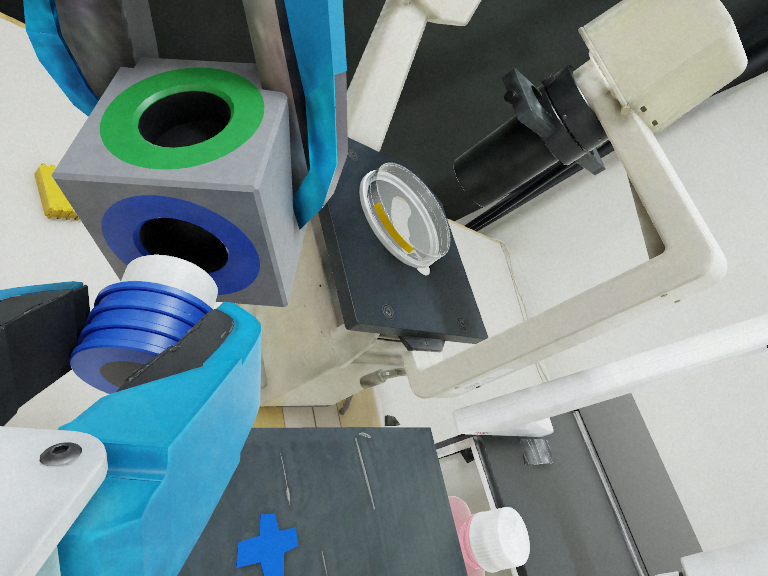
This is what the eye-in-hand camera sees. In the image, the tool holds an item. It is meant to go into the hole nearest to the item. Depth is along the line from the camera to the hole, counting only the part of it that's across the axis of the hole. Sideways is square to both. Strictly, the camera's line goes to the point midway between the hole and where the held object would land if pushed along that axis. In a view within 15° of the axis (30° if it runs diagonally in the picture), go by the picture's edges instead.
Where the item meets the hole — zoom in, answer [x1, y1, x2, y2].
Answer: [80, 140, 330, 390]
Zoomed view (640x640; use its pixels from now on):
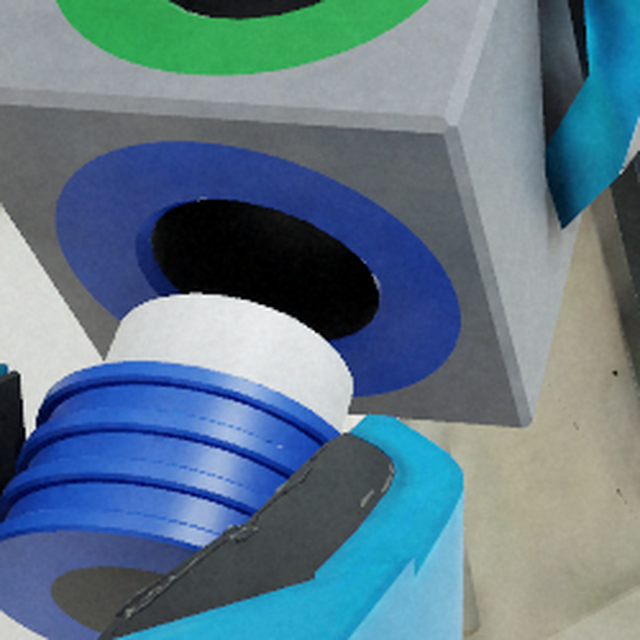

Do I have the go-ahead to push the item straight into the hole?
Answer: No. Move the item 1 mm to the left. Then guide it straight in.

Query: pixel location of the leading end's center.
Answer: (239, 360)

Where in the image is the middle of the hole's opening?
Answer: (262, 283)

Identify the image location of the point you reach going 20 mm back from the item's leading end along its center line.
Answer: (197, 482)

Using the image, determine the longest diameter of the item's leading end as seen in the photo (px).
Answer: 241

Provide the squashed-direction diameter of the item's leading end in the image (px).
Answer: 120

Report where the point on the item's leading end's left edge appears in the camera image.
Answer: (120, 323)

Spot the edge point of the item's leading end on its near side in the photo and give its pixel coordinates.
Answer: (262, 301)

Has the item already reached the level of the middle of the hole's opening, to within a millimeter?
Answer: no

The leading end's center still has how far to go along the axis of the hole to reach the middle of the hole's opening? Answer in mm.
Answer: 14 mm

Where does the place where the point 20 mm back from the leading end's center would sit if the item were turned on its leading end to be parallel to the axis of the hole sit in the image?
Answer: (192, 481)

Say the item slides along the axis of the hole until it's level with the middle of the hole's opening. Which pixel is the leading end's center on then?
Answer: (268, 285)
